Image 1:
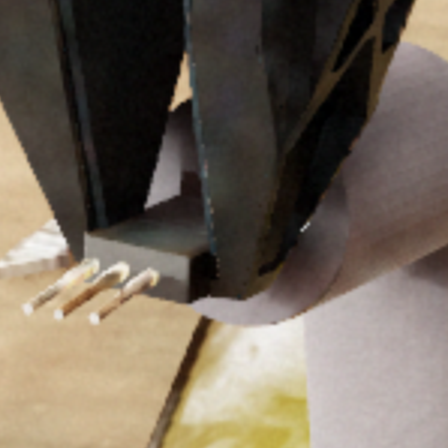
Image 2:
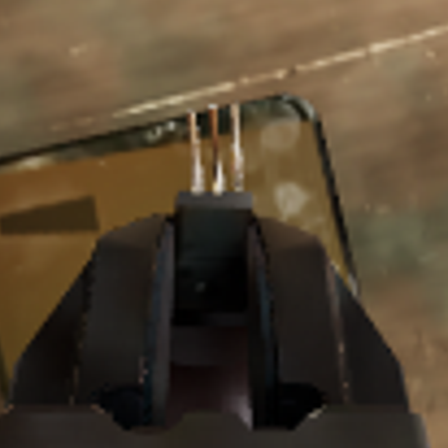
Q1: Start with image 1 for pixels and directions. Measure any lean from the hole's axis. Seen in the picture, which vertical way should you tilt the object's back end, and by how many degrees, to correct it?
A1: Up, 2°

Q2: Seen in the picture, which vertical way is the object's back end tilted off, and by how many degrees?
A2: Down, 2°

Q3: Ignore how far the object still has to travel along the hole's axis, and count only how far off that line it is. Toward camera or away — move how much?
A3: 1 mm toward the camera.

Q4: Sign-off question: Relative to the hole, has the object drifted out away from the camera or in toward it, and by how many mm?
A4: Out away from the camera, 1 mm

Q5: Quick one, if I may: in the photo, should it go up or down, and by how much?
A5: Up, 1 mm

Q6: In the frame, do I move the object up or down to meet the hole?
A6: up

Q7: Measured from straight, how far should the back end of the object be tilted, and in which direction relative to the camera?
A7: 3°, toward the camera

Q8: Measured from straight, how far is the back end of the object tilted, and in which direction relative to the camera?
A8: 3°, away from the camera

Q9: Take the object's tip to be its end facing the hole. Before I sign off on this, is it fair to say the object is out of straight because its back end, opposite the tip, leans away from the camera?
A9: Yes
